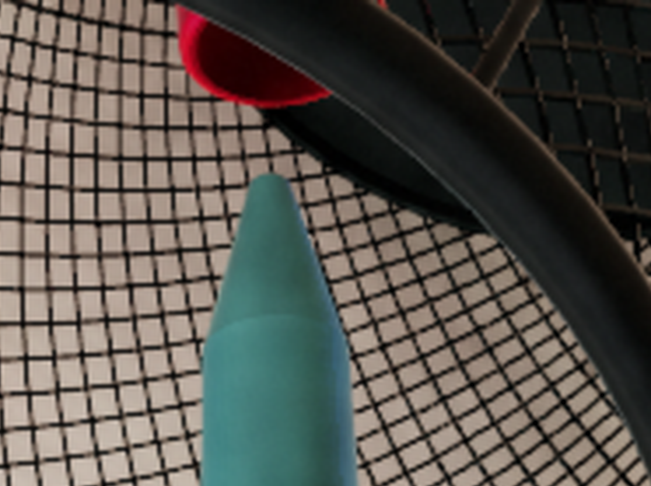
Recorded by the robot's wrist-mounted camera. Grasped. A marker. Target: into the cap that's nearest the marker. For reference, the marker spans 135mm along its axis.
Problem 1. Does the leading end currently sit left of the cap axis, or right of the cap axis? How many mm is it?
2.4 mm left
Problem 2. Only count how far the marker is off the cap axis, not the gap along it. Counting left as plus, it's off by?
2.4 mm
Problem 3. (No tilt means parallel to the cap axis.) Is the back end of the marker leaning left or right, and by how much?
Left, 4°
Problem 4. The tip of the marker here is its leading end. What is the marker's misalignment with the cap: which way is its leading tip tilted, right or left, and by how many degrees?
Right, 4 degrees
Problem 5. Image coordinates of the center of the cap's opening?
(284, 44)
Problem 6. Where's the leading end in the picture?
(269, 181)
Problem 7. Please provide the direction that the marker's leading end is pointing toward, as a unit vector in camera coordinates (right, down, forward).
[-0.02, -0.95, 0.32]
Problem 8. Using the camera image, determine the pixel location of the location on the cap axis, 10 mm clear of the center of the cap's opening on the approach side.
(297, 152)
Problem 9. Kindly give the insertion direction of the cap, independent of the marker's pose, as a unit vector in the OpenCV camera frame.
[-0.08, -0.94, 0.34]
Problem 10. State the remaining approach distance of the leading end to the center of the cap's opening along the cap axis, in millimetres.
12.4 mm
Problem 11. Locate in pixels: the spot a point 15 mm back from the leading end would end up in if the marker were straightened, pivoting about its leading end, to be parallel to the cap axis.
(289, 351)
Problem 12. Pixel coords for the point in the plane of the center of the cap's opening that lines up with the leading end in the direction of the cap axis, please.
(254, 47)
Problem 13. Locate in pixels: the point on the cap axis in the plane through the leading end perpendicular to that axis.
(300, 178)
